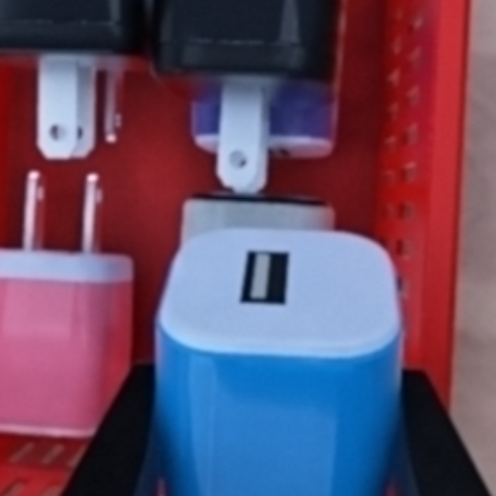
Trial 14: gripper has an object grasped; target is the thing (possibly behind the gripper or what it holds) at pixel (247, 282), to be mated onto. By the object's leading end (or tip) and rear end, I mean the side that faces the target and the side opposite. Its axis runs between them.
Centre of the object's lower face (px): (283, 323)
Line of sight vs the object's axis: 34 degrees
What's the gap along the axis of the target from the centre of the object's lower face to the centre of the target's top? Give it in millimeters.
Hard to tell from nearly end-on: probably 26 to 45 mm. A side view would help.
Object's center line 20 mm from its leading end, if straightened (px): (268, 338)
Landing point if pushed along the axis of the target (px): (302, 305)
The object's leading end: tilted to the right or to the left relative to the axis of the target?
Left
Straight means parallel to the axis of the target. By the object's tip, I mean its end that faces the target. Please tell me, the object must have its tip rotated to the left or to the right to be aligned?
To the right.
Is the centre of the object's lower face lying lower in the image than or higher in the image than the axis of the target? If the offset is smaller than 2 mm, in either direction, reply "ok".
Lower
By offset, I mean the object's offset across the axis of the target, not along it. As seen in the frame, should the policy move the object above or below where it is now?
Above
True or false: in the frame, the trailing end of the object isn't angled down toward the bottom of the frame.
False
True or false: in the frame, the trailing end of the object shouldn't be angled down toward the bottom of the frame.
True
